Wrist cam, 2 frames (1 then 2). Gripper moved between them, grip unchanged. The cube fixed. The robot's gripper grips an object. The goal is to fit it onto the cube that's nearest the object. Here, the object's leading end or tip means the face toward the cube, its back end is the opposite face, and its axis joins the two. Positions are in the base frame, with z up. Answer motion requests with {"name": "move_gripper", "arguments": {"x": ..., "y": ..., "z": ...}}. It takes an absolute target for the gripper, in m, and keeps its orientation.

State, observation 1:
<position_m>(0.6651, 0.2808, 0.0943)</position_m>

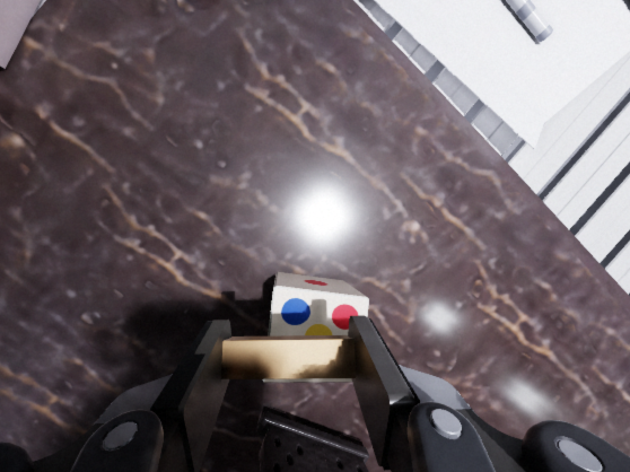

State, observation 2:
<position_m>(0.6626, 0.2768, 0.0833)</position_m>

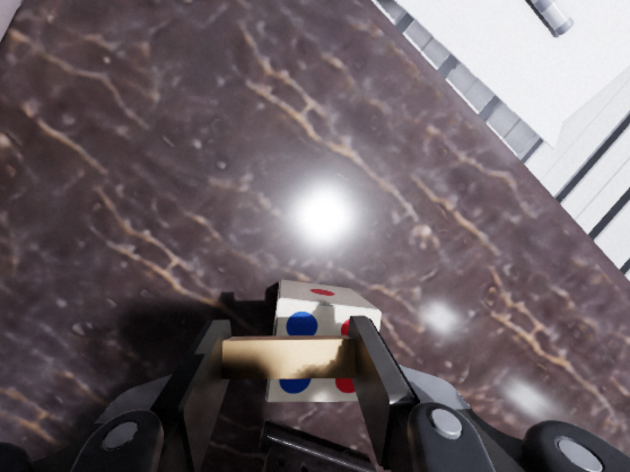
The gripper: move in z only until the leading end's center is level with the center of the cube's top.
{"name": "move_gripper", "arguments": {"x": 0.6626, "y": 0.2768, "z": 0.0576}}
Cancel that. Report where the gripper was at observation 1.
(0.6651, 0.2808, 0.0943)
